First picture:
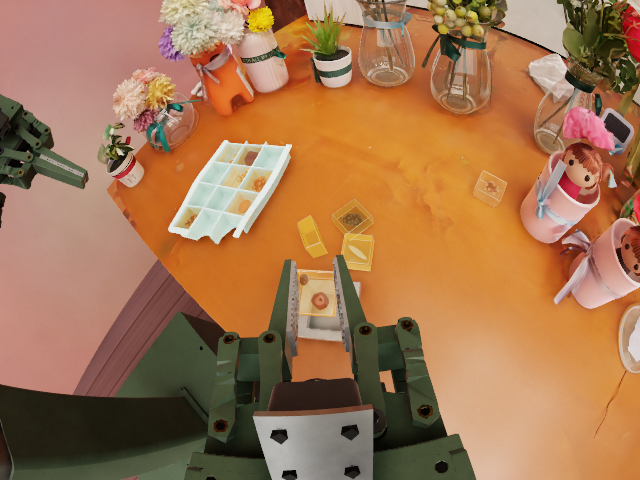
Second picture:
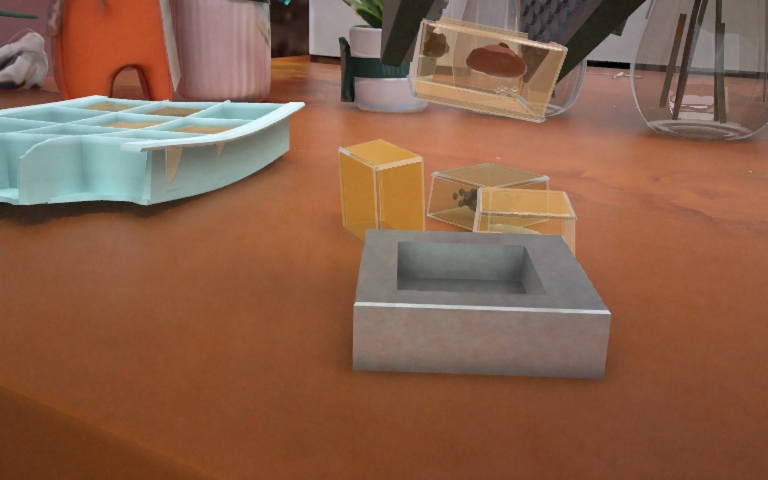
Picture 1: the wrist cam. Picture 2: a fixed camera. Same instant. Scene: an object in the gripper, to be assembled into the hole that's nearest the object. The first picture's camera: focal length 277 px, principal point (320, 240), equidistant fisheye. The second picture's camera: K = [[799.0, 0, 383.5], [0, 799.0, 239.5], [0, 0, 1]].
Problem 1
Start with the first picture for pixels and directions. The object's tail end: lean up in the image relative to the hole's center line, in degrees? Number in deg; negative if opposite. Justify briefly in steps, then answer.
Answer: Lower end at (316, 296)
10 mm back along its center line: (316, 293)
If it were straight, that would be at (314, 293)
The difference has a component of 0.5 px down in the image
At about 1.36 px/mm, that's 0.5 / 1.36 = 0.4 mm
Its tail end leans asin(0.4 / 10) = 2° that way, so its lower end points up in the image
=> -2
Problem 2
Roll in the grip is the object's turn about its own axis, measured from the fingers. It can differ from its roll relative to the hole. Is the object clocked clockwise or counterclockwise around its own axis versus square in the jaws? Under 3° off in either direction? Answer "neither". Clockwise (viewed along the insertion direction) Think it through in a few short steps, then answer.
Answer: Across its lower end, its midline runs from (298, 295) to (335, 297)
Square in the fingers, that would run from (298, 298) to (335, 294)
So it's rolled about 9° clockwise
=> Clockwise
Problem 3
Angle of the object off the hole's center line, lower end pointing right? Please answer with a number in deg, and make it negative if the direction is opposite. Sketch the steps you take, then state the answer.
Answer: Lower end at (316, 296)
10 mm back along its center line: (316, 293)
If it were straight, that would be at (314, 293)
The difference has a component of 2.2 px right
At about 1.38 px/mm, that's 2.2 / 1.38 = 1.6 mm
Its tail end leans asin(1.6 / 10) = 9° that way, so its lower end points left
=> -9
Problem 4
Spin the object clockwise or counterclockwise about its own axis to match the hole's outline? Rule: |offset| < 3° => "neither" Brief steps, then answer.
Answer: Across its lower end, its midline runs from (298, 295) to (335, 297)
Matched to the hole, that would run from (298, 294) to (335, 298)
So it's rolled about 2° counterclockwise
=> neither
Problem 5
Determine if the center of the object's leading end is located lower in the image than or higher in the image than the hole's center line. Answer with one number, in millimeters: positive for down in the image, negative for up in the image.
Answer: -3.7
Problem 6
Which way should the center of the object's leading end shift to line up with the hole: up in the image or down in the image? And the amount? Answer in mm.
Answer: Down, 3.7 mm
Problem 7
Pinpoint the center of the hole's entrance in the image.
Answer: (326, 310)
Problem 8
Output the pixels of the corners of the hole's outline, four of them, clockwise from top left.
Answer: (311, 290), (346, 292), (342, 331), (306, 328)
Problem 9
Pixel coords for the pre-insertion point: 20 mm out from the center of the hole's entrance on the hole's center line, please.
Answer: (322, 306)
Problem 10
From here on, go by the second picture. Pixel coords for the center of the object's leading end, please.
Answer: (470, 100)
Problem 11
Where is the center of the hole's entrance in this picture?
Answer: (466, 265)
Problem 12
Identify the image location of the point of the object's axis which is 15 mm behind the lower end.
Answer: (485, 32)
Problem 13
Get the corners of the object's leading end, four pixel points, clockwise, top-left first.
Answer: (405, 79), (519, 101), (545, 125), (410, 99)
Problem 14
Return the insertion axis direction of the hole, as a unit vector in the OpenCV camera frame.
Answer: [-0.03, 0.95, 0.30]
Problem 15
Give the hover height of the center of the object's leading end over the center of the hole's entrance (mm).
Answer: 37.5 mm
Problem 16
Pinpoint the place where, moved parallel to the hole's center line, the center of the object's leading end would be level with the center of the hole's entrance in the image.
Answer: (460, 260)
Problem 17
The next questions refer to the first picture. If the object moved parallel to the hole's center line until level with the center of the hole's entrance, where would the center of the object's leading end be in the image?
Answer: (325, 306)
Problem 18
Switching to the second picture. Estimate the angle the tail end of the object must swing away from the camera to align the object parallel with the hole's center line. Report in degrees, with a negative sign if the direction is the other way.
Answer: 0
